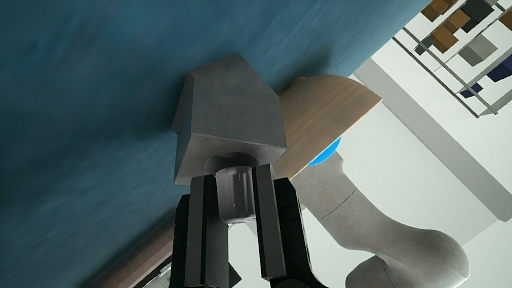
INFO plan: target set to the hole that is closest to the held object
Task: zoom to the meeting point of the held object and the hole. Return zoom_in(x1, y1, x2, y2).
zoom_in(190, 110, 320, 240)
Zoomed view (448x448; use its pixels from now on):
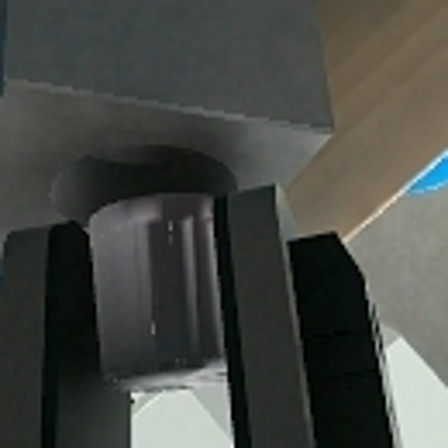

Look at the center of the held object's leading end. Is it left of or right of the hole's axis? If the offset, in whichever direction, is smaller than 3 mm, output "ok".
ok

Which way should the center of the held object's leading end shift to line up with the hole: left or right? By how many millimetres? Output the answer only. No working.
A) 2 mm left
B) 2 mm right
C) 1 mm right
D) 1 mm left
A

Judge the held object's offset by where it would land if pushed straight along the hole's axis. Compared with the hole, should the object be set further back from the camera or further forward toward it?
Further back

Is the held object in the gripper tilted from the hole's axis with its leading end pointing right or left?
left

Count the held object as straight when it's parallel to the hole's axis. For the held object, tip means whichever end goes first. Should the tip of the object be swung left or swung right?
It should be swung right.

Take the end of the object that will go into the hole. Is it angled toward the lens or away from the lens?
Toward the lens
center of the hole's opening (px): (144,193)
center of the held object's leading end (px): (164,218)
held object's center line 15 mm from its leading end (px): (175,351)
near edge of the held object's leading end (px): (164,193)
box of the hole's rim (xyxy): [50, 144, 237, 236]
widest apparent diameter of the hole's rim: 187 px
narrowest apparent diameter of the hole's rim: 91 px
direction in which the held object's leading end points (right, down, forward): [-0.10, -0.91, 0.40]

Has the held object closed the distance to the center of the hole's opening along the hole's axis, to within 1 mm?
no
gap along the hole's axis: 5 mm
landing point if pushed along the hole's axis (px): (162,179)
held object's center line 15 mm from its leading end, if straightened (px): (169,345)
